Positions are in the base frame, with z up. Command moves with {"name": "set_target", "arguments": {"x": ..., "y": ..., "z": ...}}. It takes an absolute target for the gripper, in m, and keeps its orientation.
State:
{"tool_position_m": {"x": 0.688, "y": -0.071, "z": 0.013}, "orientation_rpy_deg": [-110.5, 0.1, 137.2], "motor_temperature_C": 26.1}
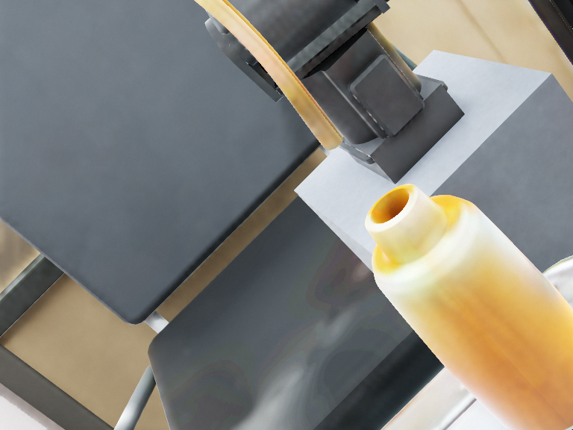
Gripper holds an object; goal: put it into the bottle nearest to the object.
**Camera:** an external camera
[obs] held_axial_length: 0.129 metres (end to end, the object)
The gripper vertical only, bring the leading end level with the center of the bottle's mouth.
{"name": "set_target", "arguments": {"x": 0.688, "y": -0.071, "z": -0.014}}
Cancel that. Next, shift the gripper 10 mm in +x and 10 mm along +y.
{"name": "set_target", "arguments": {"x": 0.698, "y": -0.061, "z": 0.013}}
